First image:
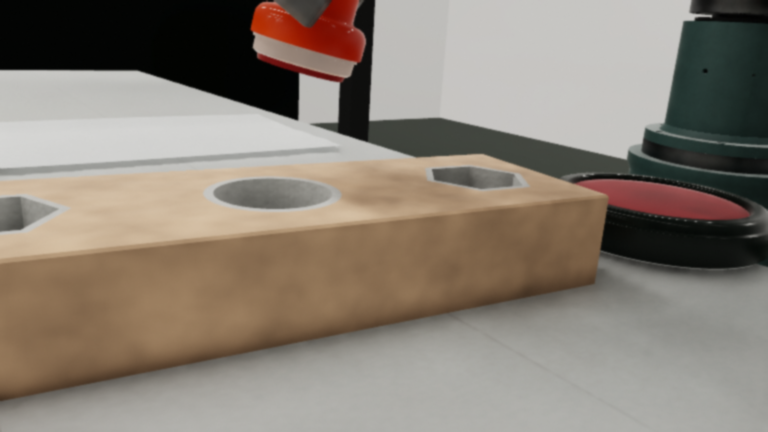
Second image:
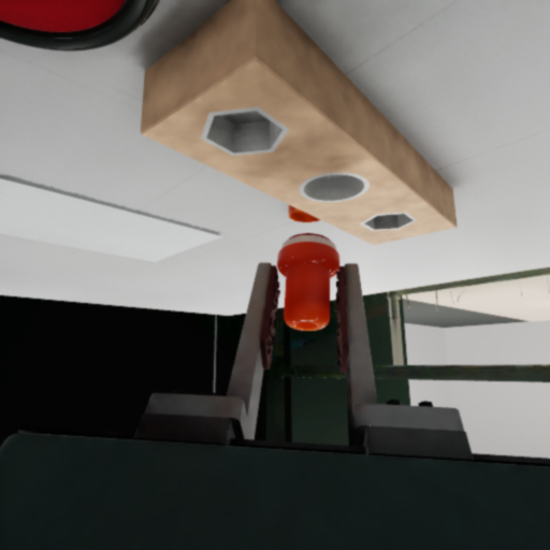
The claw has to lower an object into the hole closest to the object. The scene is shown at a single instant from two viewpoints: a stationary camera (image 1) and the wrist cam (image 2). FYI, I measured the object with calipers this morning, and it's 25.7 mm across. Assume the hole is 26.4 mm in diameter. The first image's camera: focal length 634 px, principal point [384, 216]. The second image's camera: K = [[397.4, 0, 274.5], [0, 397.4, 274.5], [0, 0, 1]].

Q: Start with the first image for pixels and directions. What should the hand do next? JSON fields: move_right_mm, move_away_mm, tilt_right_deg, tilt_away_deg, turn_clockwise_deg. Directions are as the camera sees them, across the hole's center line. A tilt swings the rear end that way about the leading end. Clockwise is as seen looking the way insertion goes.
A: {"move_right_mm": -5.7, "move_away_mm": -10.5, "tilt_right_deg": -13, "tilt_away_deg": 0, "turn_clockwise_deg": 0}
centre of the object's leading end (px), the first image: [300, 69]
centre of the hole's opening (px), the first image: [273, 192]
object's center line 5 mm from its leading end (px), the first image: [305, 48]
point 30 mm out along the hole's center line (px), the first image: [274, 55]
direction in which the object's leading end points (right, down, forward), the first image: [-0.28, 0.93, 0.25]
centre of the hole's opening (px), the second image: [333, 188]
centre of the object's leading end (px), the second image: [308, 245]
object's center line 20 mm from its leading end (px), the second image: [307, 289]
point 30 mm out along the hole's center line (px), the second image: [336, 254]
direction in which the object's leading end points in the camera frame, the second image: [0.06, -0.90, 0.42]
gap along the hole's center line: 27 mm
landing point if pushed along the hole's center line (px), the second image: [307, 187]
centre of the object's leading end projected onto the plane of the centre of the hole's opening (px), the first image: [298, 181]
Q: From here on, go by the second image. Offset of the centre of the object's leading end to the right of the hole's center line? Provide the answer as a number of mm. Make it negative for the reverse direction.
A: -11
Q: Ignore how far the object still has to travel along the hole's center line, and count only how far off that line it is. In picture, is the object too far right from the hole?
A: No
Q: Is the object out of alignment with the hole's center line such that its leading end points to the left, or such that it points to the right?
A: right
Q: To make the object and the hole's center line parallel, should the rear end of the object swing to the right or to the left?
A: right
